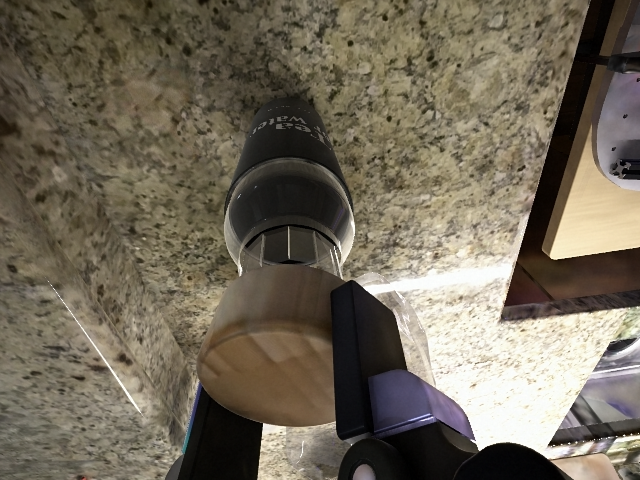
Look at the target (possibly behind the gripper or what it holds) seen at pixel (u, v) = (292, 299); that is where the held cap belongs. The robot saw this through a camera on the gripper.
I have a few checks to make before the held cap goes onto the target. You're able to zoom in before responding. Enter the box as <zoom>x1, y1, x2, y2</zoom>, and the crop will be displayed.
<zoom>210, 150, 470, 410</zoom>
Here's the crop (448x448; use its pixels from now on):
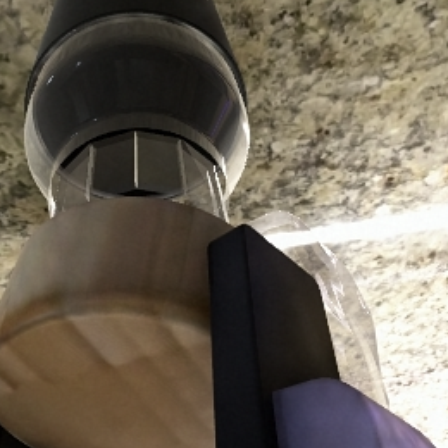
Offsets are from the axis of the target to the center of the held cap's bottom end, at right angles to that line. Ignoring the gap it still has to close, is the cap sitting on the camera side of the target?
Yes
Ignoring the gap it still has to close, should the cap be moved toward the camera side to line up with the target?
No
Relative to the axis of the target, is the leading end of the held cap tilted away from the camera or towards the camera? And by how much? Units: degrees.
towards, 2°
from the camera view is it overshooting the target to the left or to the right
to the right
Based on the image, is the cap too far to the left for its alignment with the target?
No
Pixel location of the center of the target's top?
x=141, y=258
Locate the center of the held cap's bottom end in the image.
x=146, y=293
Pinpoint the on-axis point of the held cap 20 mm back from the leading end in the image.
x=131, y=389
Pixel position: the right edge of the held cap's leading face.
x=275, y=301
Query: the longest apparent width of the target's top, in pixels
188 px
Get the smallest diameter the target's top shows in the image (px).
136 px
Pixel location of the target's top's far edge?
x=143, y=321
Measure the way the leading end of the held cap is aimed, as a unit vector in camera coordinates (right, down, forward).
[0.06, -0.58, 0.81]
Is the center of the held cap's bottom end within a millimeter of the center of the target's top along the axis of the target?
no
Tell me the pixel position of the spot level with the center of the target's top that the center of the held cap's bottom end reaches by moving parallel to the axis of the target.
x=144, y=227
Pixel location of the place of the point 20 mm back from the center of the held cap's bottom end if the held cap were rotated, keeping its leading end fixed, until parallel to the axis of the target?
x=148, y=386
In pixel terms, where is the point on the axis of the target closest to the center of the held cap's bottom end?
x=143, y=325
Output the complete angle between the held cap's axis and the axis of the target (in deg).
9°
